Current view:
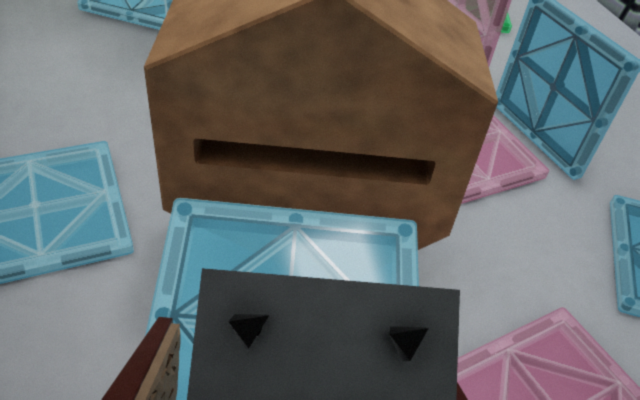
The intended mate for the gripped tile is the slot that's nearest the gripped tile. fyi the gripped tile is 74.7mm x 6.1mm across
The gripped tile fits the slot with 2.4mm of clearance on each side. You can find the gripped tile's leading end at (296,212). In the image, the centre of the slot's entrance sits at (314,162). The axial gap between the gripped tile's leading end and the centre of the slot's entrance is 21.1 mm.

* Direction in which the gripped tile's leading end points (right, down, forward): [0.06, -0.85, 0.53]
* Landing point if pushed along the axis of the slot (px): (300,167)
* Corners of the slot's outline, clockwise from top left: (193,138), (436,161), (429,185), (194,163)
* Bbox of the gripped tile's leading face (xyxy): [176, 196, 415, 228]
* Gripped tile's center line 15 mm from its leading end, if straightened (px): (293,249)
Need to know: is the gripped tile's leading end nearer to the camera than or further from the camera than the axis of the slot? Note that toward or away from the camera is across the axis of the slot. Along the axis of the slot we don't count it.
Further
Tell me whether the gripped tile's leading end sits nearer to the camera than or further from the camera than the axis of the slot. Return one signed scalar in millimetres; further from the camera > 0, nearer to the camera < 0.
2.8
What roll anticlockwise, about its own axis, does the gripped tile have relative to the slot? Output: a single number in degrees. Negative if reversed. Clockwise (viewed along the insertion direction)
-1
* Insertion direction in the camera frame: [0.04, -0.71, 0.71]
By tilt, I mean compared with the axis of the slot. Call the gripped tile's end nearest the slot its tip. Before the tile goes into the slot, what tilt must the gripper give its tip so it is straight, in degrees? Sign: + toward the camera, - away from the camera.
-13°
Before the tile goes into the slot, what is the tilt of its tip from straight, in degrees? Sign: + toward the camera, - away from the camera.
+13°
